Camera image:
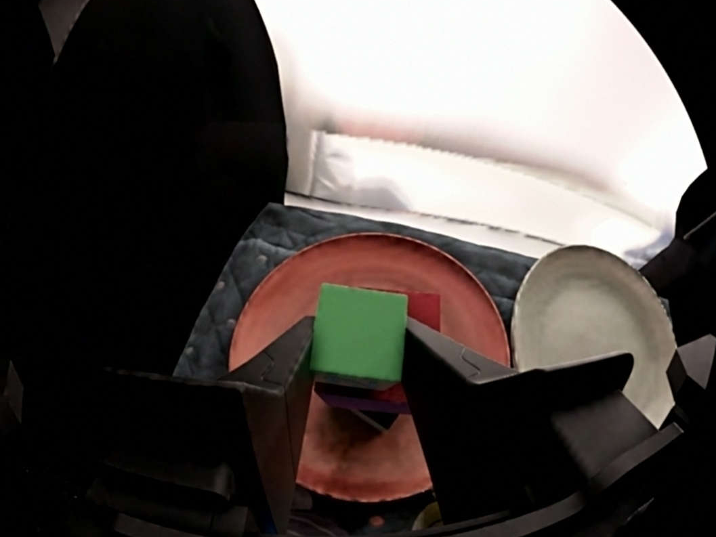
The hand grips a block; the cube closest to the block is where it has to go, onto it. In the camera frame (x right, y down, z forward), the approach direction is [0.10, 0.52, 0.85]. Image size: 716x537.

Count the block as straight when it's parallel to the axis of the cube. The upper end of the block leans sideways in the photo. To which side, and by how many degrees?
Right, 7°

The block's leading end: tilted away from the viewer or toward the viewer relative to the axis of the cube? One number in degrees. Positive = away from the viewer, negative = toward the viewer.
4

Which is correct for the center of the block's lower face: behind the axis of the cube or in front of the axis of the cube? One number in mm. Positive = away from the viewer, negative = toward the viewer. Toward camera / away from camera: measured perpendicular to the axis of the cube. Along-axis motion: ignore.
-6.0

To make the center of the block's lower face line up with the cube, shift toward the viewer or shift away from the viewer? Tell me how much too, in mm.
Away, 6.0 mm

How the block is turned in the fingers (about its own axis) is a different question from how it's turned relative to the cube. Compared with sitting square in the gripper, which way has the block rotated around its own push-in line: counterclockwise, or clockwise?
It has rotated clockwise, by 9 degrees.

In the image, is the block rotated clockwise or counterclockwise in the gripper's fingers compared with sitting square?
clockwise

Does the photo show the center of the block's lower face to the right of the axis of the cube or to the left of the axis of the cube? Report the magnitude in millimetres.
Left, 11.8 mm

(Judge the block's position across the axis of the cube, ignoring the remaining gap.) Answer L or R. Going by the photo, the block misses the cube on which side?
L
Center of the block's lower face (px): [352, 350]
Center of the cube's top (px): [381, 341]
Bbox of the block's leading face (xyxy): [310, 312, 391, 391]
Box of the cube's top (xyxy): [312, 283, 441, 405]
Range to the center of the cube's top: 13.0 cm
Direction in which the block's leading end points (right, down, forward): [-0.01, 0.46, 0.89]
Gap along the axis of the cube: 5.1 mm
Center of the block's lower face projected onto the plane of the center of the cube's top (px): [353, 354]
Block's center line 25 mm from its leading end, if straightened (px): [349, 328]
